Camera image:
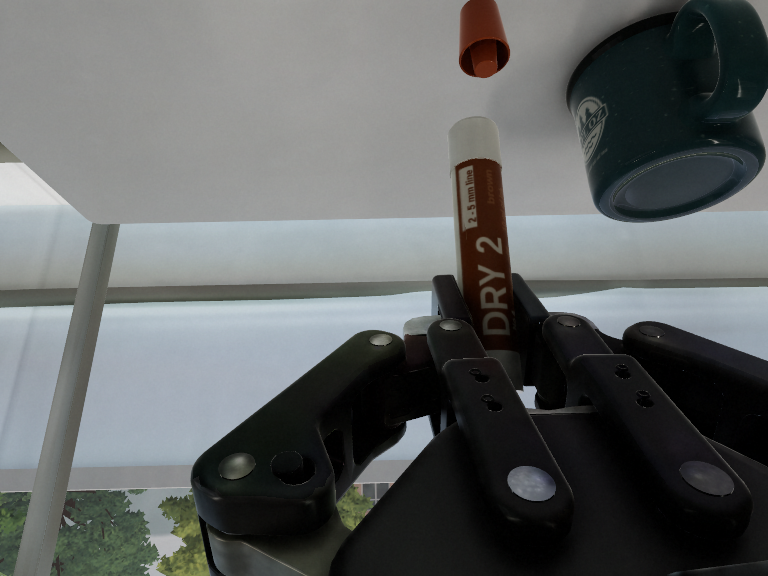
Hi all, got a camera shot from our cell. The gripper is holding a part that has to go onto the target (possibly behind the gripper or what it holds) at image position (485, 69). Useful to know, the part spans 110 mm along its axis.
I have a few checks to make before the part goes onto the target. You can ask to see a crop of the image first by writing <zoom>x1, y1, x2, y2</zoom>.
<zoom>360, 40, 540, 220</zoom>
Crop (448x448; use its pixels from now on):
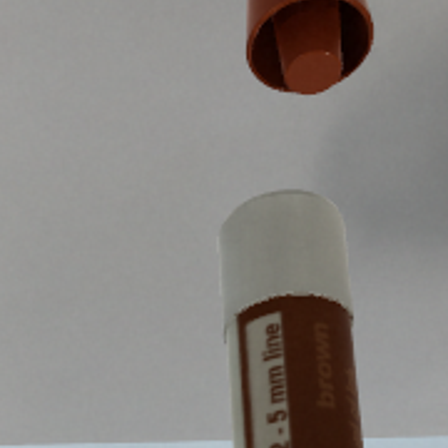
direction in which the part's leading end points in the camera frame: [-0.01, -0.94, 0.34]
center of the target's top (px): x=313, y=74
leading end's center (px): x=279, y=228

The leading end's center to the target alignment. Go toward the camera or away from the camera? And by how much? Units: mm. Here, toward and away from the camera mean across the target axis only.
toward, 0.2 mm
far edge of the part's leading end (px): x=285, y=264

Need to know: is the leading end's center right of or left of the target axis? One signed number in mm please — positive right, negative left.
-7.2
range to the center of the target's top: 20.3 cm
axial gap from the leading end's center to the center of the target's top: 25.9 mm
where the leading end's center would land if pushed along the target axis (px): x=264, y=85
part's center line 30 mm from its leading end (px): x=296, y=416
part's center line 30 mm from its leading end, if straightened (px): x=299, y=413
